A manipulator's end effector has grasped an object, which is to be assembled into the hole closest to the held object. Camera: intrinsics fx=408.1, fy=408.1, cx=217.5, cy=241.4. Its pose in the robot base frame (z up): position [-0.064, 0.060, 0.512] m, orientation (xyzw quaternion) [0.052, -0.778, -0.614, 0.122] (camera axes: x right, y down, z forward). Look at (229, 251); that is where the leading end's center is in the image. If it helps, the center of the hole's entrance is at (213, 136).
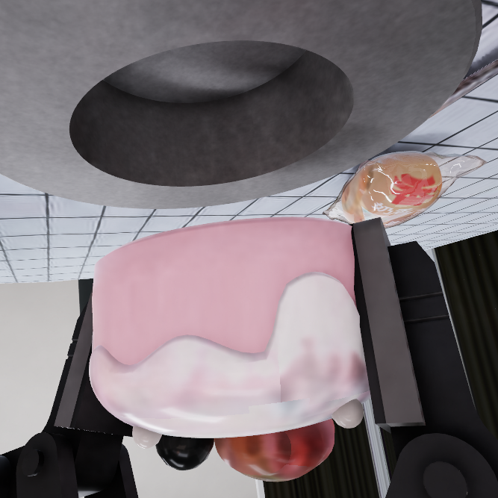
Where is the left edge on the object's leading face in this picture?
(104, 266)
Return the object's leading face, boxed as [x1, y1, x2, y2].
[98, 212, 361, 274]
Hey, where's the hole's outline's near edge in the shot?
(201, 43)
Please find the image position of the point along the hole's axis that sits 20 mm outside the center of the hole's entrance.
(223, 211)
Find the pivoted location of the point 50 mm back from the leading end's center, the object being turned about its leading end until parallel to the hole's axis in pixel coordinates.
(259, 473)
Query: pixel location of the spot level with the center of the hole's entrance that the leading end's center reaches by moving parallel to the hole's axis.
(214, 142)
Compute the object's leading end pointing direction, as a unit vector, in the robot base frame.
[-0.02, 0.00, -1.00]
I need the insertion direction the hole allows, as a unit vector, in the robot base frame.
[0.00, 0.00, -1.00]
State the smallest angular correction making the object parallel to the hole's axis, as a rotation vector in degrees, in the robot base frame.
[0, -1, 0]
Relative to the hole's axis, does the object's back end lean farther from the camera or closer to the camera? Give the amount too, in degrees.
0 degrees
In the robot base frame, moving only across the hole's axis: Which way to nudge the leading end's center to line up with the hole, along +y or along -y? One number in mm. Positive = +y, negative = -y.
-3
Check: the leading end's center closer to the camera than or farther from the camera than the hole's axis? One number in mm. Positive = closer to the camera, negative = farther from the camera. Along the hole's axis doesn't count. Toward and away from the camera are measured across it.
-3
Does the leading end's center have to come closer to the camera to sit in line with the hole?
yes
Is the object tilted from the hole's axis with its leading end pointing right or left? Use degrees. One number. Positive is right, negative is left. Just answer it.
1
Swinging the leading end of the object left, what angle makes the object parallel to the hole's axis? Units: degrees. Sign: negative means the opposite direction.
1
